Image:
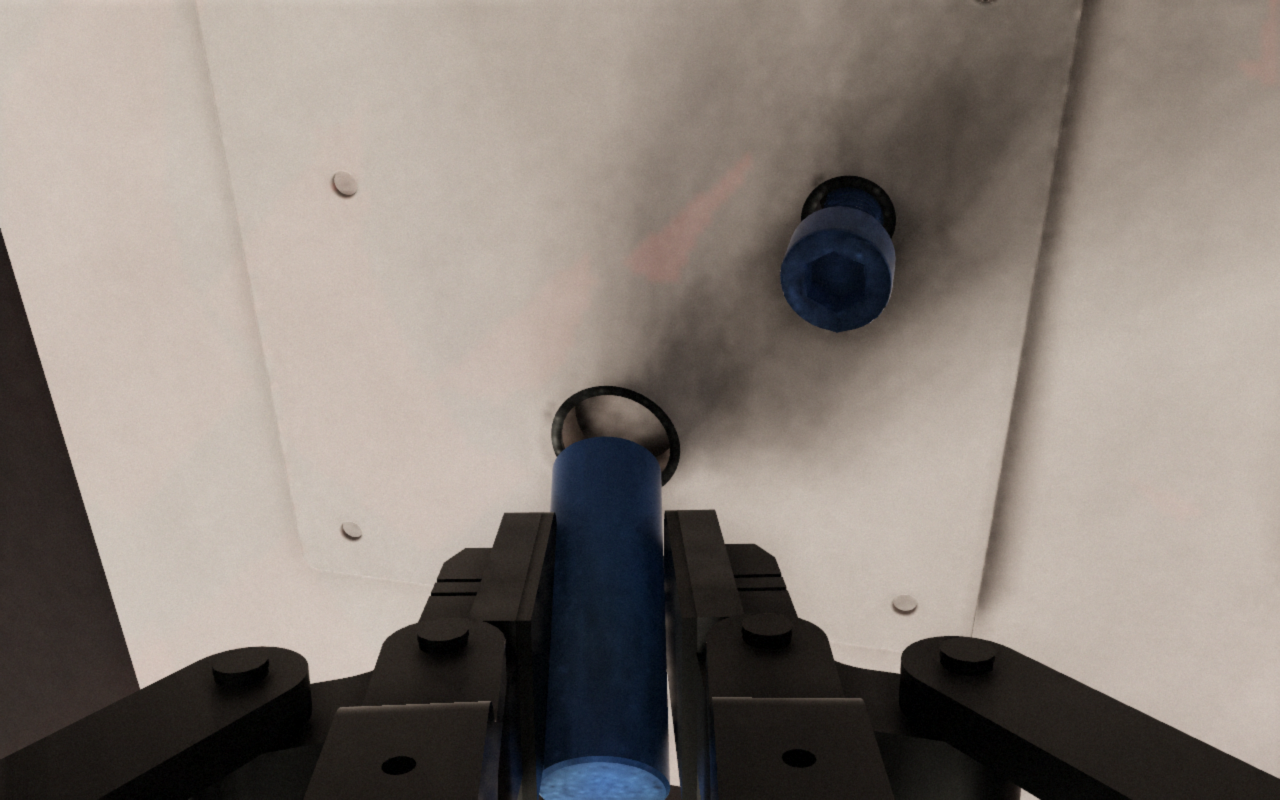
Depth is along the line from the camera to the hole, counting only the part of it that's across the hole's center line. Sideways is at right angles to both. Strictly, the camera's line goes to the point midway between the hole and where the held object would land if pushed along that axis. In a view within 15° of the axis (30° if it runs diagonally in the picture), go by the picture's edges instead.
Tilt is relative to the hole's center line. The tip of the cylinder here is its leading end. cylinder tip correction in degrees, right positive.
17

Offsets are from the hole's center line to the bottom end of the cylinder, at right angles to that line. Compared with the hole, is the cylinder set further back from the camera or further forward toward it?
Further back

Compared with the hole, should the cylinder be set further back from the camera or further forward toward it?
Further forward

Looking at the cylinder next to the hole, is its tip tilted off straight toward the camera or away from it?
Its tip is tilted off toward the camera.
